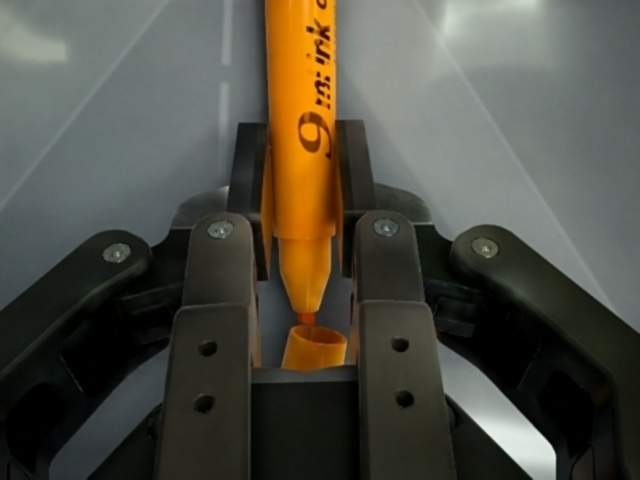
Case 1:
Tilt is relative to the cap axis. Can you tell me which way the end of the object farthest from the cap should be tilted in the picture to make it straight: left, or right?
Right
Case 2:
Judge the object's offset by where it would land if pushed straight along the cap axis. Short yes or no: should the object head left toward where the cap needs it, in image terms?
No
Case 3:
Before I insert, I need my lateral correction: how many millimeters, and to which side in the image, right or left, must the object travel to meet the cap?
3.3 mm, right
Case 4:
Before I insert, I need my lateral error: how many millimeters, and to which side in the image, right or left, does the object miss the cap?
3.3 mm, left
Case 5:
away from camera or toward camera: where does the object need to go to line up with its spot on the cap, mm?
toward camera, 2.0 mm
